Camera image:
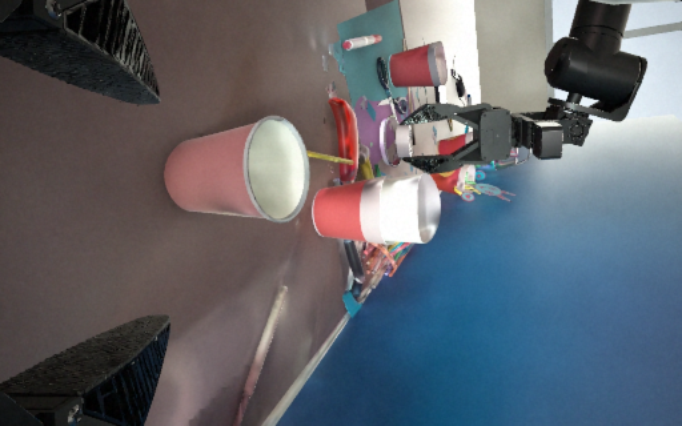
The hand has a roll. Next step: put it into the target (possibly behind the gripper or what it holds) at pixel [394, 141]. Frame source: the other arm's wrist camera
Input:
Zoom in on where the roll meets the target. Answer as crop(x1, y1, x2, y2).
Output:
crop(330, 50, 470, 190)
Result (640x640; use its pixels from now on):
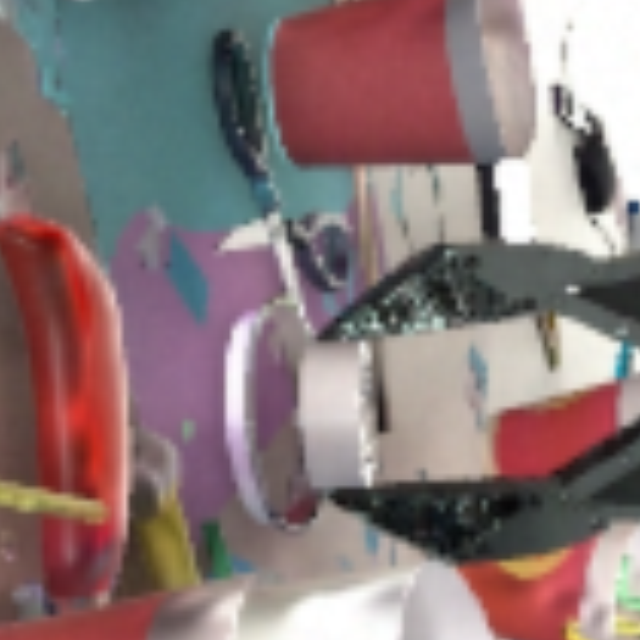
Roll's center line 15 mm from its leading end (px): (351, 414)
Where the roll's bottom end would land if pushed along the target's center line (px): (295, 418)
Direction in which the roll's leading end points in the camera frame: [-0.97, 0.02, 0.25]
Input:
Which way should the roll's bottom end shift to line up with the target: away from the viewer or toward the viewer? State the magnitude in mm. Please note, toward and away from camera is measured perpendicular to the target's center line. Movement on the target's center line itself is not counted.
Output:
Can't tell exactly from this view: somewhere between 20.0 mm toward and 8.0 mm away. I'd look again from closer, or from another side.
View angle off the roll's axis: 83 degrees
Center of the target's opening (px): (291, 417)
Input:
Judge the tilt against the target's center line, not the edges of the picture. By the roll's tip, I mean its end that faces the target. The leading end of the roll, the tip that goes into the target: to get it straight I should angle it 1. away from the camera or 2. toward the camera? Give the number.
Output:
1
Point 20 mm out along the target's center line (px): (344, 412)
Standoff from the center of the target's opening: 5.6 mm
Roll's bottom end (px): (309, 417)
